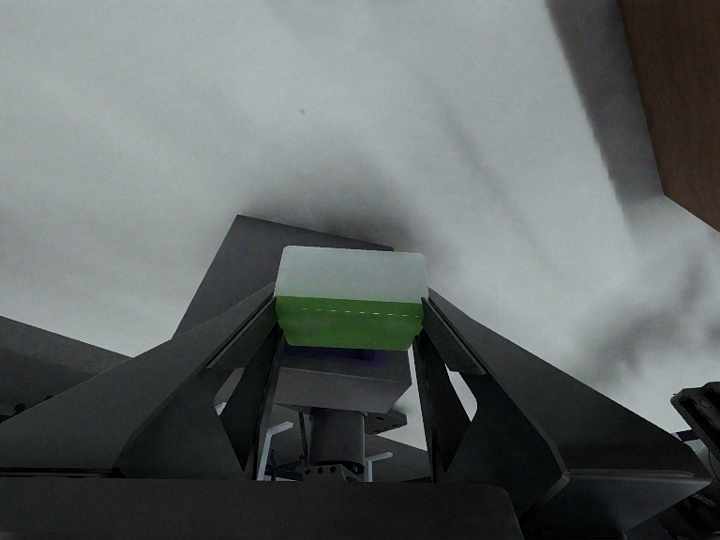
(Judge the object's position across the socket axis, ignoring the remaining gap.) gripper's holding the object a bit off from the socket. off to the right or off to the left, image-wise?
to the right

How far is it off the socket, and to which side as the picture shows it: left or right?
12.2 mm to the right

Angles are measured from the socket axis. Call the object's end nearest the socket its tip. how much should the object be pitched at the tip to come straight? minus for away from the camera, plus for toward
+16°

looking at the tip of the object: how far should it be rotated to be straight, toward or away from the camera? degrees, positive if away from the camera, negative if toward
-16°

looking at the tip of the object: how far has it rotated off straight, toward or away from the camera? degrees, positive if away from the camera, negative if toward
+16°

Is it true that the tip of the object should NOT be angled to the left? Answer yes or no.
no
